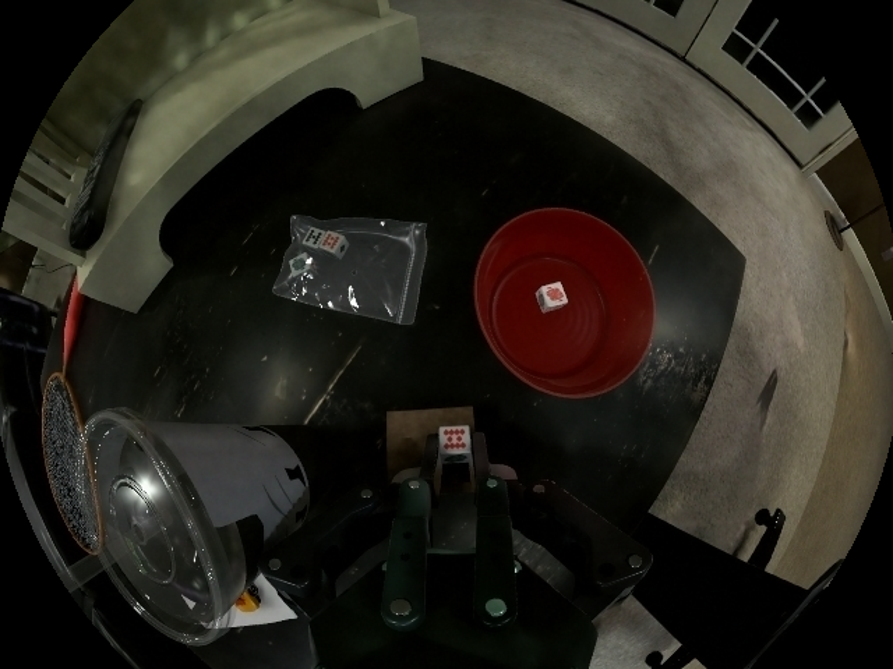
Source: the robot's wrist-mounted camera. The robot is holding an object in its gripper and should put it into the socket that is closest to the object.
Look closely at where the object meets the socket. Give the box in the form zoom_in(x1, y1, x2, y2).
zoom_in(370, 390, 510, 530)
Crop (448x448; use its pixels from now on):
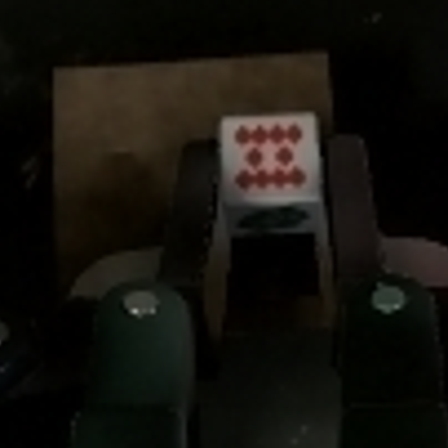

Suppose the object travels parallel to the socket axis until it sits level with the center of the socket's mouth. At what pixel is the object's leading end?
(272, 195)

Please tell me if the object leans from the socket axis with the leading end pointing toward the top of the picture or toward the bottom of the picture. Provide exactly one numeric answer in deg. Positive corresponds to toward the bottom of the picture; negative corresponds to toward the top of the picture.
14.1

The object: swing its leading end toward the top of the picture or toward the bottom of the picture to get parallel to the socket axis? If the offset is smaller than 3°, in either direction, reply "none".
Up

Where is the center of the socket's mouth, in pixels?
(268, 250)

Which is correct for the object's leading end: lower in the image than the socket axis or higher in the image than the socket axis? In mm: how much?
Higher, 9.9 mm

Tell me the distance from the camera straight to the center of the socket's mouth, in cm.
18.0 cm

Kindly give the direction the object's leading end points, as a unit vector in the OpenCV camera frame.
[0.04, 0.67, 0.74]

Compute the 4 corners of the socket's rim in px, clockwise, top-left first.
(215, 204), (314, 197), (322, 295), (221, 303)

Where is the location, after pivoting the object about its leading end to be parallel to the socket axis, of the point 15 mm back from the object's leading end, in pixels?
(270, 181)

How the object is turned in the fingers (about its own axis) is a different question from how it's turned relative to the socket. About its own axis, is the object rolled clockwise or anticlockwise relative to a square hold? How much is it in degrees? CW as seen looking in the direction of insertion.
Anticlockwise, 2.2°

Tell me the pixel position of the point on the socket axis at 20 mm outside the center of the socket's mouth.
(266, 242)

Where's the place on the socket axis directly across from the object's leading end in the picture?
(268, 249)
